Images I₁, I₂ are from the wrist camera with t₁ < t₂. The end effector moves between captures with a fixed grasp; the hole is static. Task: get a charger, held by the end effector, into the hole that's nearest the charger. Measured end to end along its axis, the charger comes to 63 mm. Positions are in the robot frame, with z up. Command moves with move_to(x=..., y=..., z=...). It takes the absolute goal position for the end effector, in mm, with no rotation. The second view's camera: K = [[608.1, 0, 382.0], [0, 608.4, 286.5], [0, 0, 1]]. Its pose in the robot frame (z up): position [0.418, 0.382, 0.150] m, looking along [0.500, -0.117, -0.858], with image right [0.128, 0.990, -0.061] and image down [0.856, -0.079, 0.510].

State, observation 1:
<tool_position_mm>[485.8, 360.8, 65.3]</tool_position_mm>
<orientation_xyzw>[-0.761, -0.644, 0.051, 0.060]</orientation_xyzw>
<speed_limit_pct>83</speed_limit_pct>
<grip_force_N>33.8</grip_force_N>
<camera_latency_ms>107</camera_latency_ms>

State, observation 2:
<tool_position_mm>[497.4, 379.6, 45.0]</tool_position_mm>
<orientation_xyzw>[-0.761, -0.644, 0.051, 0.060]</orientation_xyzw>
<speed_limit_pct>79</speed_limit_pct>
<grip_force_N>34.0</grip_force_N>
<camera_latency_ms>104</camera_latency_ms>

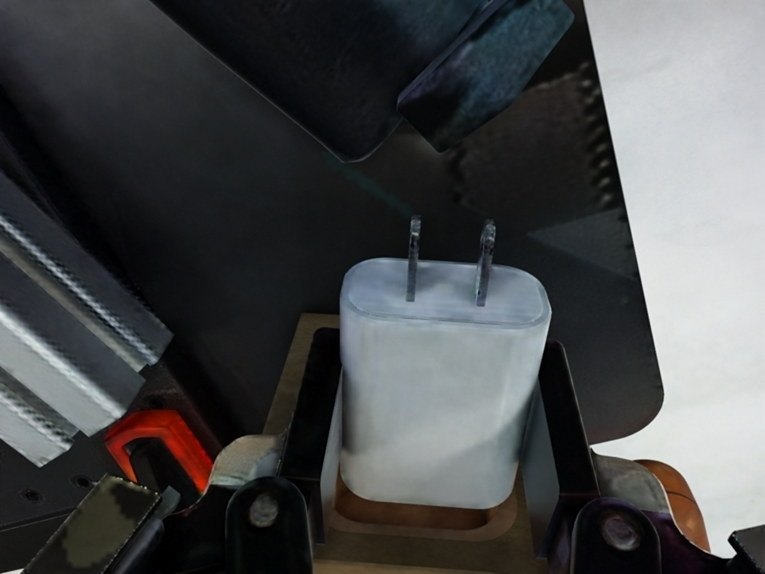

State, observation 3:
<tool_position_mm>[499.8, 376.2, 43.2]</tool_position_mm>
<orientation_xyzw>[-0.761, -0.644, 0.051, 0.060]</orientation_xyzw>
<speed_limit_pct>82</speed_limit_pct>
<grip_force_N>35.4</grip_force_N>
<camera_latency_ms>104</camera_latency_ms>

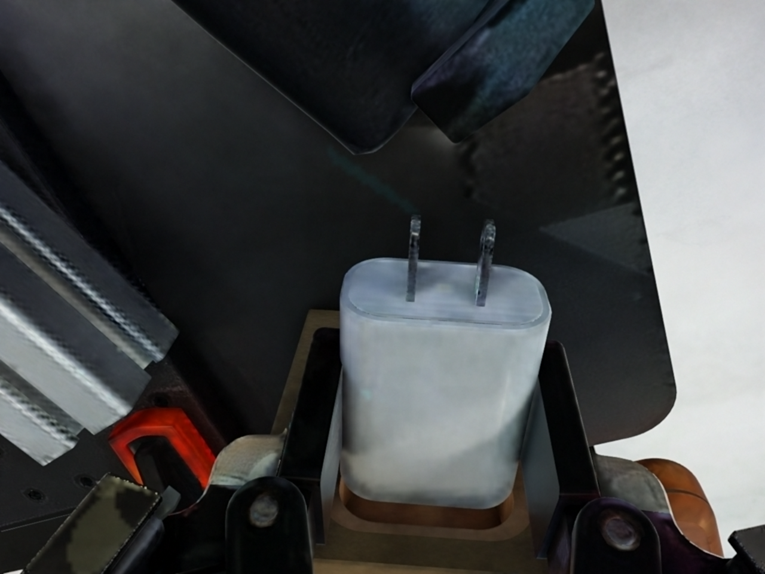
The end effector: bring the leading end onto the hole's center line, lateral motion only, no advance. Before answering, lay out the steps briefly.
Now at [499.8, 376.2, 43.2]
Move by [0.0, 0.3, 0.1]
x: 499.8 + 0.0 = 499.8
y: 376.2 + 0.3 = 376.5
z: 43.2 + 0.1 = 43.3
Answer: move_to(x=499.8, y=376.5, z=43.3)
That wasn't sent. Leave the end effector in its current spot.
move_to(x=499.8, y=376.2, z=43.2)
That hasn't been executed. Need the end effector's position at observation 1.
[485.8, 360.8, 65.3]
